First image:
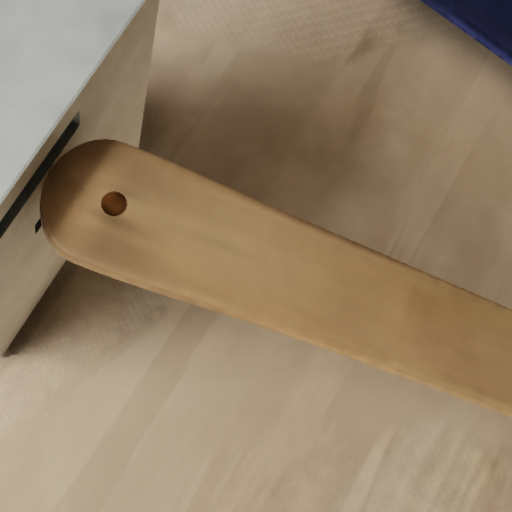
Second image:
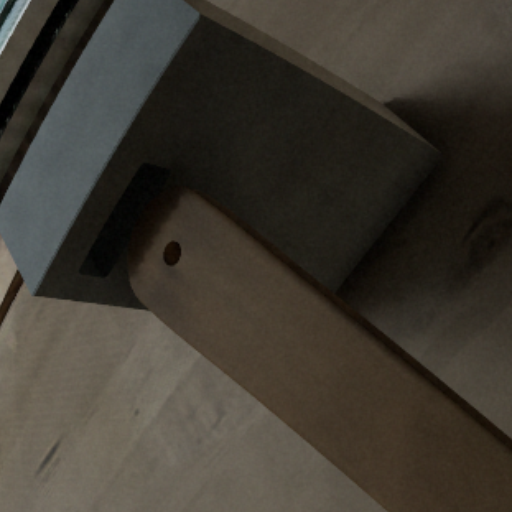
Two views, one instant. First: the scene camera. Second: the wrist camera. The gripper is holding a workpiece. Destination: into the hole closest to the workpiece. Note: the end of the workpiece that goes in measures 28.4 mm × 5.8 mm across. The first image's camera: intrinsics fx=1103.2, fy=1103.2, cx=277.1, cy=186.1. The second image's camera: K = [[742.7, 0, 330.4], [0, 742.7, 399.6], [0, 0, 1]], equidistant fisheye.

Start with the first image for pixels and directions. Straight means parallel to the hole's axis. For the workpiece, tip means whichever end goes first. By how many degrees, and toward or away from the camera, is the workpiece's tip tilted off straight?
5 degrees, toward the camera.
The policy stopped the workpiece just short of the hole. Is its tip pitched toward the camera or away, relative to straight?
Its tip is pitched toward the camera.
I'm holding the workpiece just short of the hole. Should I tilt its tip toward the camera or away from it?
Away from the camera.
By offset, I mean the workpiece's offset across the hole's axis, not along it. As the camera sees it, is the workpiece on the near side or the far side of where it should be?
the far side
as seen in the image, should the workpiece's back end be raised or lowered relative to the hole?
it should be lowered.
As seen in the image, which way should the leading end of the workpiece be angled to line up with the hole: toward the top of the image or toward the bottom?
top
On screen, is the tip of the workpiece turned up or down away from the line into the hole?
down
